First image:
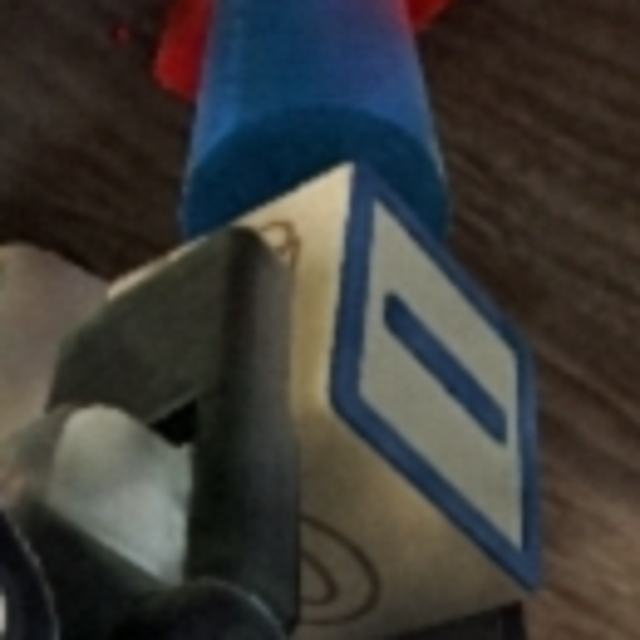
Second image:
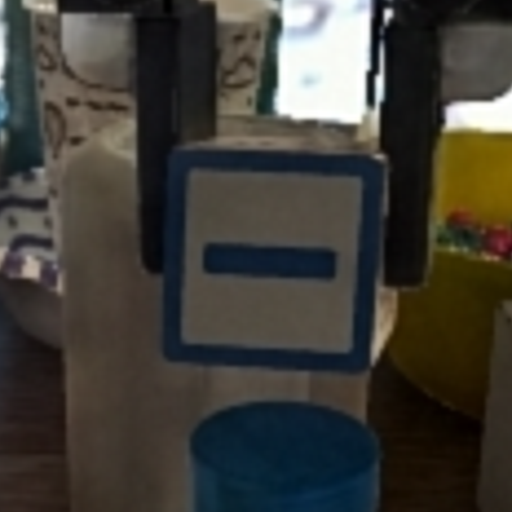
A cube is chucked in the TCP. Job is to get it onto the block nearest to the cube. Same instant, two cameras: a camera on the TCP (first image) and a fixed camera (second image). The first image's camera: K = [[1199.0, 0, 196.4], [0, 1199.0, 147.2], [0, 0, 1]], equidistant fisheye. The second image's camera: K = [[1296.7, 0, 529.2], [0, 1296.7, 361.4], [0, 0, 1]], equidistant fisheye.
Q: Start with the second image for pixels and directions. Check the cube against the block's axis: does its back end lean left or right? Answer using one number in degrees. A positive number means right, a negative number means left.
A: -1

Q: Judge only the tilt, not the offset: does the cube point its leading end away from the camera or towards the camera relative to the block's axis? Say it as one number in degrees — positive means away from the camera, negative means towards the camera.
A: -10

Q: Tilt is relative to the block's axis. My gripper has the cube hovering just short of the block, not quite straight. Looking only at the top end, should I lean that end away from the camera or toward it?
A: Toward the camera.

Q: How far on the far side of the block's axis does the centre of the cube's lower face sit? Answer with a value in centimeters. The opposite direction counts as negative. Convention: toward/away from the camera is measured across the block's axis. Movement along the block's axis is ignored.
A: 0.02

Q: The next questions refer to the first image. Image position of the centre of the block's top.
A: (315, 227)

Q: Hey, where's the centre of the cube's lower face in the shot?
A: (319, 316)

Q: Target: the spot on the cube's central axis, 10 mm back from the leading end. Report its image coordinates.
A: (308, 393)

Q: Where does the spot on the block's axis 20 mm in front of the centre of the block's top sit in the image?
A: (317, 341)

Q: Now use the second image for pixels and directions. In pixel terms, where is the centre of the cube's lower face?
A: (285, 345)

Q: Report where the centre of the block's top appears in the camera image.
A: (285, 439)

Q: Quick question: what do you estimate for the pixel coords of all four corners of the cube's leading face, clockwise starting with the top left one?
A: (160, 362), (214, 319), (395, 330), (370, 376)

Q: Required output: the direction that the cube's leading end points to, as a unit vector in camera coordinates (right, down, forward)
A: [-0.06, 0.97, 0.22]

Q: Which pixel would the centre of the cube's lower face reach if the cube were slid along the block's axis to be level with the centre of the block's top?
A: (281, 438)

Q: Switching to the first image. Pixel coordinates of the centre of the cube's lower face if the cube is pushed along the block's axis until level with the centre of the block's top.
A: (318, 231)

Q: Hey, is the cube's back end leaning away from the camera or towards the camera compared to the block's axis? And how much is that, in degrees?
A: 8° away

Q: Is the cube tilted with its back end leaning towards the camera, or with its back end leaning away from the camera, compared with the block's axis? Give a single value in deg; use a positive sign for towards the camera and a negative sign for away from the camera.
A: -8
